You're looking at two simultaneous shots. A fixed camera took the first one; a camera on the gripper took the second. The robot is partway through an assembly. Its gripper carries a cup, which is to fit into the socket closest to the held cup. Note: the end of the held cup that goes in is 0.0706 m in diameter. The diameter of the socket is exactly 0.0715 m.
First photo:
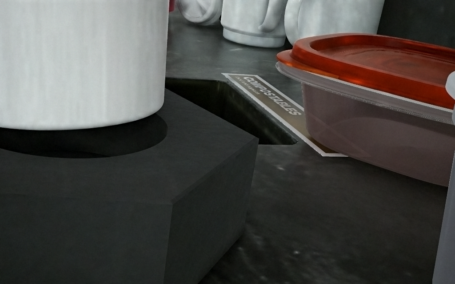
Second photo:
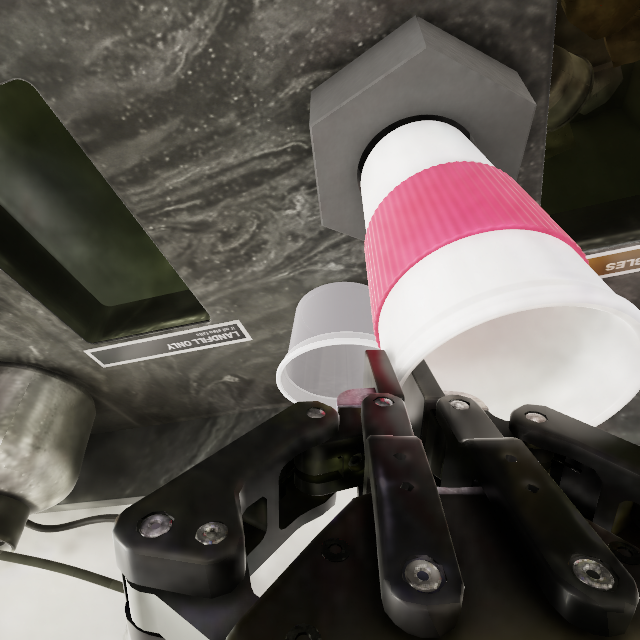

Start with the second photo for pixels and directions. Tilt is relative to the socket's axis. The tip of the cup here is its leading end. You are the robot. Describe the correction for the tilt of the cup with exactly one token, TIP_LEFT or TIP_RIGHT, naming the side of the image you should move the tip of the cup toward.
TIP_RIGHT

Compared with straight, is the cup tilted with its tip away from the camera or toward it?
It's tilted with its tip away from the camera.

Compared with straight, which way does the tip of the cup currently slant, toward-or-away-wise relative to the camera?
Away from the camera
